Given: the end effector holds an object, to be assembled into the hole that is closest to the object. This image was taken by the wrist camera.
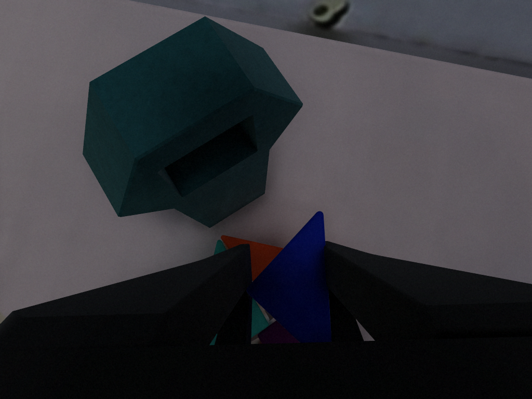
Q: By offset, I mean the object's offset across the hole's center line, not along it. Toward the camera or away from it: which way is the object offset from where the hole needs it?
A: Away

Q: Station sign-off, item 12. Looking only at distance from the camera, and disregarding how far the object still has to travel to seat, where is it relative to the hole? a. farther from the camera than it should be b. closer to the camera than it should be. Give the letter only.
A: a

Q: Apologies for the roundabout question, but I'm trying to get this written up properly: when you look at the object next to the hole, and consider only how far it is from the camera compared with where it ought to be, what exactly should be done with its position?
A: Move it closer to the camera

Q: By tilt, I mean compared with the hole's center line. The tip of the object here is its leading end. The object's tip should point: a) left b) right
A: b

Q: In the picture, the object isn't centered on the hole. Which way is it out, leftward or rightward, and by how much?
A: Rightward, 1.9 mm
